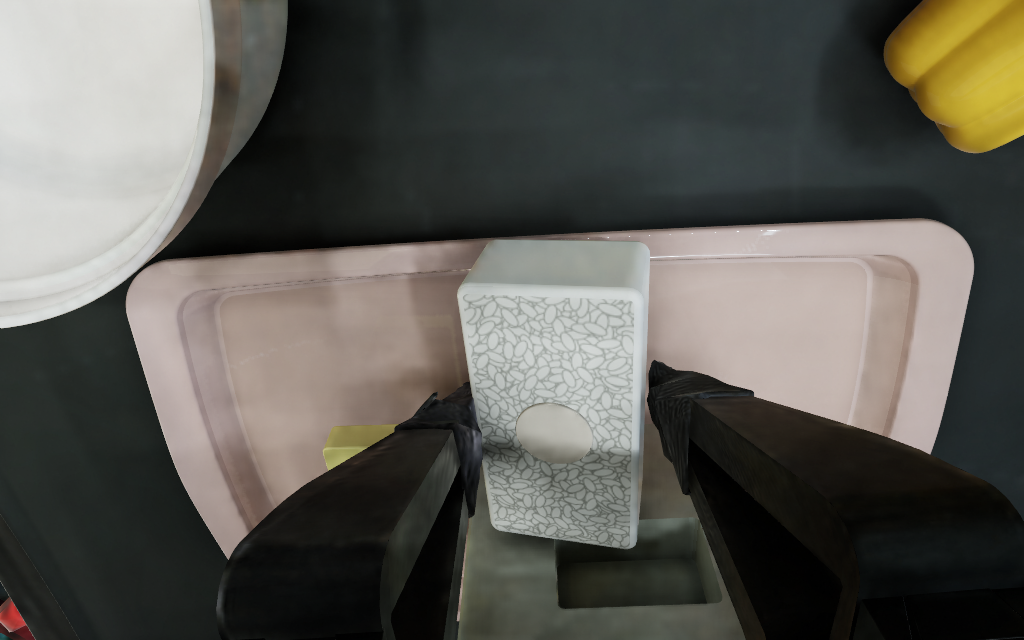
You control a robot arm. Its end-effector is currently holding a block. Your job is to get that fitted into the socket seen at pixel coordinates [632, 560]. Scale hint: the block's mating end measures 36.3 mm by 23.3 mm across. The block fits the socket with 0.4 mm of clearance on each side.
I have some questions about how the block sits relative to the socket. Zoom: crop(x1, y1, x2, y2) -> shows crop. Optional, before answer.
crop(240, 80, 800, 640)
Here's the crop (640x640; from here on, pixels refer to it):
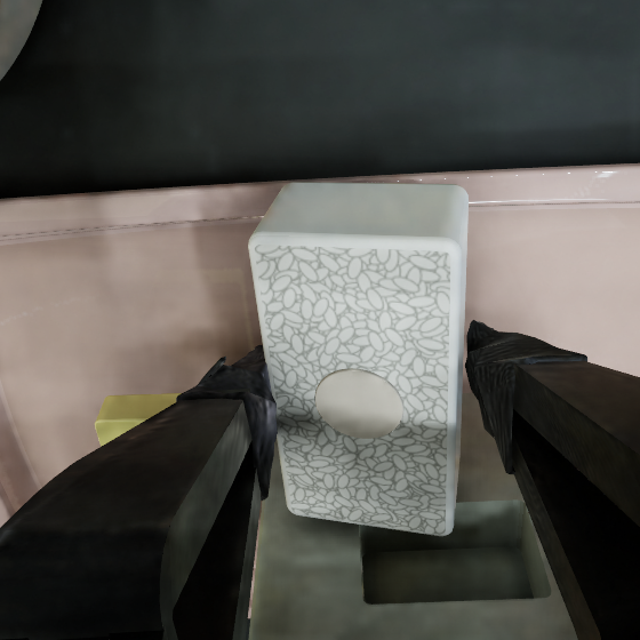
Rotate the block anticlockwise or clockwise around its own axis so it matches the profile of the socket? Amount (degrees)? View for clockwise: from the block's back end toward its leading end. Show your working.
Across its leading end, its midline runs from (302, 478) to (455, 497)
Matched to the socket, that would run from (300, 491) to (454, 484)
So it's rolled about 13° clockwise
Answer: Anticlockwise, 13°
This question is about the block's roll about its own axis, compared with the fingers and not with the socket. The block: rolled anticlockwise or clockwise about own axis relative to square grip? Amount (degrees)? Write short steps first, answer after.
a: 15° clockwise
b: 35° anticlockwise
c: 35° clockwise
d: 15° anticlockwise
Across its leading end, its midline runs from (302, 478) to (455, 497)
Square in the fingers, that would run from (300, 494) to (454, 481)
So it's rolled about 15° clockwise
Answer: a
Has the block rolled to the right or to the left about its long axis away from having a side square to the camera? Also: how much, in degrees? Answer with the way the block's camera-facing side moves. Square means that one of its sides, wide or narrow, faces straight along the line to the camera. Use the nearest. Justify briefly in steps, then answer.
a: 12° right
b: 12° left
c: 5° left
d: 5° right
Across its leading end, its midline runs from (302, 478) to (455, 497)
Square to the camera, that would run from (300, 491) to (454, 484)
So it's rolled about 12° to the left
Answer: b
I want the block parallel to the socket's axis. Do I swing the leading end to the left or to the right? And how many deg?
0°
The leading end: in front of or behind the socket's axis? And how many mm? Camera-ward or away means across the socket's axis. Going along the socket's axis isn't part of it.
Behind, 13.7 mm
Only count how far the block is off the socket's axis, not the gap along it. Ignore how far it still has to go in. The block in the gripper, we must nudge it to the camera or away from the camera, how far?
To the camera, 13.7 mm.
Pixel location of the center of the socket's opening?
(448, 548)
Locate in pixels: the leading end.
(376, 487)
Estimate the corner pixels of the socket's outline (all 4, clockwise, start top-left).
(358, 507), (524, 499), (553, 597), (362, 604)
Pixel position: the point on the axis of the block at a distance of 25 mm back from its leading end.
(371, 404)
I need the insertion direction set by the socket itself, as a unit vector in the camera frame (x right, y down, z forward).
[0.09, 0.85, 0.51]
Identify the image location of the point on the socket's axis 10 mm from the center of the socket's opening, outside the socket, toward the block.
(448, 516)
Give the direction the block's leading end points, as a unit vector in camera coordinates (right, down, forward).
[0.09, 0.85, 0.51]
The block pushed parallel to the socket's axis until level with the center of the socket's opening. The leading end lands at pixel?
(377, 496)
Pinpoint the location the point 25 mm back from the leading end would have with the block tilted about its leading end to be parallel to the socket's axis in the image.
(371, 404)
